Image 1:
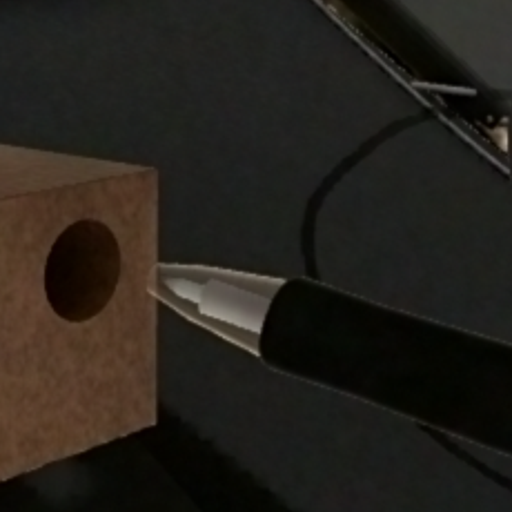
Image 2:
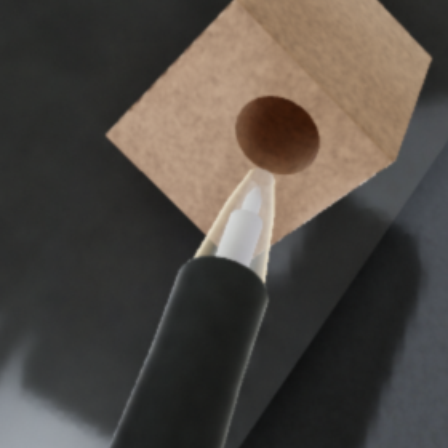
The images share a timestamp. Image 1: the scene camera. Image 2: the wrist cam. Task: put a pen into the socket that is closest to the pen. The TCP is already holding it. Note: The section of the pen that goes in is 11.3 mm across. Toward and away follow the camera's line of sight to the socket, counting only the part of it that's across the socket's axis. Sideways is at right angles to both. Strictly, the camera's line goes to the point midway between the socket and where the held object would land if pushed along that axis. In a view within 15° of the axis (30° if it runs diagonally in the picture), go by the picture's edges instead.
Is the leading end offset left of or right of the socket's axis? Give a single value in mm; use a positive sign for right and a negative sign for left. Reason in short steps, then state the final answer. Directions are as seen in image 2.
Leading end at [261, 176], socket at [276, 136]
Gap along the axis ≈ 11.3 mm
Pushed straight in, it lands at [286, 138]
Its miss has a component of 9.5 px right
Scale that way ≈ 6.61 px/mm
Offset = 9.5 / 6.61 = 1.4 mm
=> 1.4
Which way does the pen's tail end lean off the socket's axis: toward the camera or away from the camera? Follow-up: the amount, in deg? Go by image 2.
14 degrees away
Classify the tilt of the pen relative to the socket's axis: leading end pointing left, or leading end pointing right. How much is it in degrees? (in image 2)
11 degrees left
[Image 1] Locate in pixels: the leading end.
[153, 277]
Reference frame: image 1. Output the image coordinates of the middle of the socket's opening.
[83, 271]
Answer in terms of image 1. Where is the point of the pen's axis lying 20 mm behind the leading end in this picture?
[303, 328]
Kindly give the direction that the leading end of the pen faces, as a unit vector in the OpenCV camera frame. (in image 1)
[-0.82, -0.33, 0.47]
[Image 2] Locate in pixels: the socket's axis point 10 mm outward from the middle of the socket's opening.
[254, 169]
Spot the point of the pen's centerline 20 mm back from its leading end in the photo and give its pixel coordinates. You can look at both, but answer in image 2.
[218, 302]
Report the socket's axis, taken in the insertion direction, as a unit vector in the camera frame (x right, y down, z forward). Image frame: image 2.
[0.37, -0.45, 0.82]
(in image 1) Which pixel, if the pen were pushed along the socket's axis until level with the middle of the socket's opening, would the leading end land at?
[90, 262]
